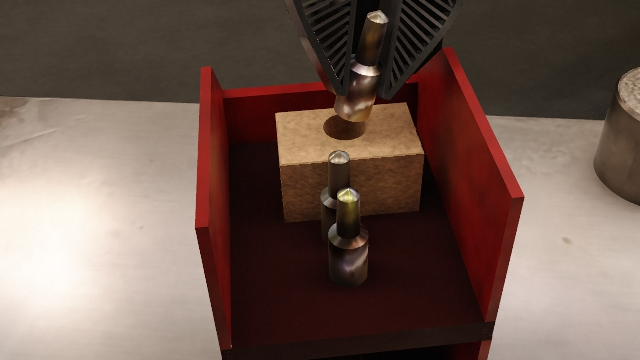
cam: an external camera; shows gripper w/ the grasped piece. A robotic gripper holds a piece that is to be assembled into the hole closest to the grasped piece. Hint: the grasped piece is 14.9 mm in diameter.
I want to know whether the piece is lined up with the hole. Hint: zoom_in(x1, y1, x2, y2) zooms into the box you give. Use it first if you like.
zoom_in(240, 0, 450, 210)
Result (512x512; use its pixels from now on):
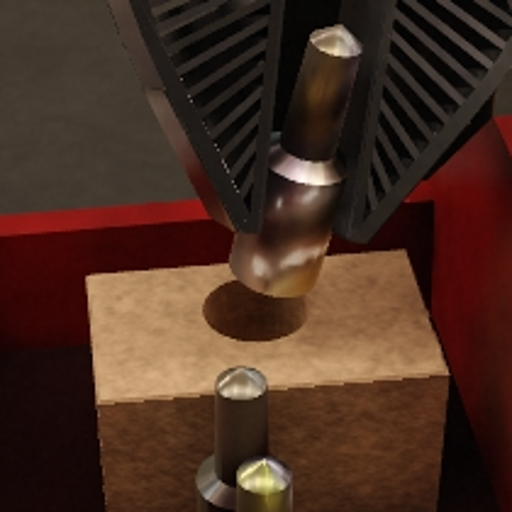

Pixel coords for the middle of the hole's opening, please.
[256, 308]

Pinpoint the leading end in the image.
[273, 269]

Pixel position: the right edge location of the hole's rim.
[310, 308]

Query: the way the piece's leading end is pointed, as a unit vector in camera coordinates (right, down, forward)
[-0.19, 0.74, 0.64]

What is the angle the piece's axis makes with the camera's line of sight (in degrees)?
56

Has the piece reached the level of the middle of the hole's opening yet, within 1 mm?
no

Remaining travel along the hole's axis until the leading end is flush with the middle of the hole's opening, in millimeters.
12 mm

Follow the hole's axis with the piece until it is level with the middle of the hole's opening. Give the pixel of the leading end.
[272, 328]

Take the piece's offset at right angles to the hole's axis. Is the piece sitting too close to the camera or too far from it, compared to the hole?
Too close

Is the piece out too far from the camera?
No

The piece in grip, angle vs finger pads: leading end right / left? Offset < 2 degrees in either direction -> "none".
none

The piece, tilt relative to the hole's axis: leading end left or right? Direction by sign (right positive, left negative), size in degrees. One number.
-13
